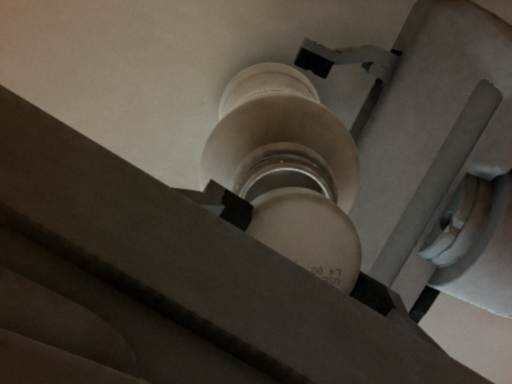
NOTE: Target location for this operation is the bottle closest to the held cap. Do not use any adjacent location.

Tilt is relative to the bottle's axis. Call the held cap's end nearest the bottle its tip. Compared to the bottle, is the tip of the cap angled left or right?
Left.
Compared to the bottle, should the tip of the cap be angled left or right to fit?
Right.
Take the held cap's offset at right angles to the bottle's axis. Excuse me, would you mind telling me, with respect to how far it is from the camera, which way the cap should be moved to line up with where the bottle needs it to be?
Nearer the camera
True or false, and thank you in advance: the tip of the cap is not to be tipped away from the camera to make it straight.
True
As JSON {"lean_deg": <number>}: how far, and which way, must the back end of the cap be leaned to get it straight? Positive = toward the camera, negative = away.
{"lean_deg": -12}
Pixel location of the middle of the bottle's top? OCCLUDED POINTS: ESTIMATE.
[285, 211]
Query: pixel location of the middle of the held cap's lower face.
[291, 249]
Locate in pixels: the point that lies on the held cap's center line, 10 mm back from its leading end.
[295, 257]
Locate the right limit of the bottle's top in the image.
[333, 203]
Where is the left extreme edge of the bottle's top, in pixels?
[237, 219]
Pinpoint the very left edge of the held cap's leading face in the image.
[229, 260]
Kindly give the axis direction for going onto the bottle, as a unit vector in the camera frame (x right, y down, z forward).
[-0.01, -0.33, 0.94]
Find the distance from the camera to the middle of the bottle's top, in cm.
18.2 cm
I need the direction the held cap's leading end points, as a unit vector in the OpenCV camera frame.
[-0.06, -0.13, 0.99]
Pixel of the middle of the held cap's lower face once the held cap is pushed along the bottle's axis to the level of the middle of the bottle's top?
[286, 221]
